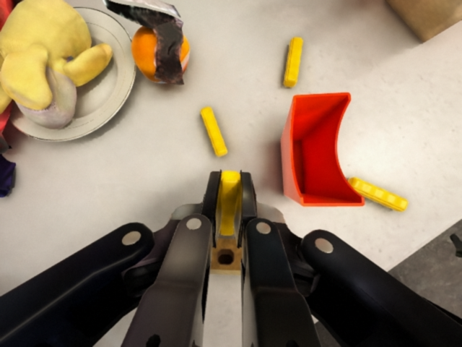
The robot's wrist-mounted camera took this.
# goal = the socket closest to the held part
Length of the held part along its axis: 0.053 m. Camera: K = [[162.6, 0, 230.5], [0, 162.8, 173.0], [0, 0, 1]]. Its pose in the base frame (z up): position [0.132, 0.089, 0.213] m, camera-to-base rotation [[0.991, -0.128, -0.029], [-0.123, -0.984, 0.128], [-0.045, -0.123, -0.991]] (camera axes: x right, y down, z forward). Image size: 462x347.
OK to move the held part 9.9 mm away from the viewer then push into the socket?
No. That move goes the wrong way. Tilt the held part's back end 11° toward the viewer, pivoting on its leading end. Move the held part 9.9 mm toward the viewer. Then slide it straight in.
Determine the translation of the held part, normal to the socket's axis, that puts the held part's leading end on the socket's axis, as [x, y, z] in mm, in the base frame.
[-1.0, -8.1, 5.8]
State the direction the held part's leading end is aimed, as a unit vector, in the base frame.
[-0.17, -0.71, -0.69]
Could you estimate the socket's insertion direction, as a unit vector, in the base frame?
[-0.15, -0.56, -0.81]
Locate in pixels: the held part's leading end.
x=226, y=230
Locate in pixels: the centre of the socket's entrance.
x=225, y=256
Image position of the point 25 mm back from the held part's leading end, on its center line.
x=228, y=208
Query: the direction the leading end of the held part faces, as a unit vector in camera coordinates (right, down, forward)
[-0.05, 0.80, 0.60]
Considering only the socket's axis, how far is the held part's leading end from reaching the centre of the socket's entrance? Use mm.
Hard to tell from this far: about 25 to 42 mm. A closer look would help.
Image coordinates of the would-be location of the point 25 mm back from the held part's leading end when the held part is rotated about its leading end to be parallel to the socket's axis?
x=227, y=214
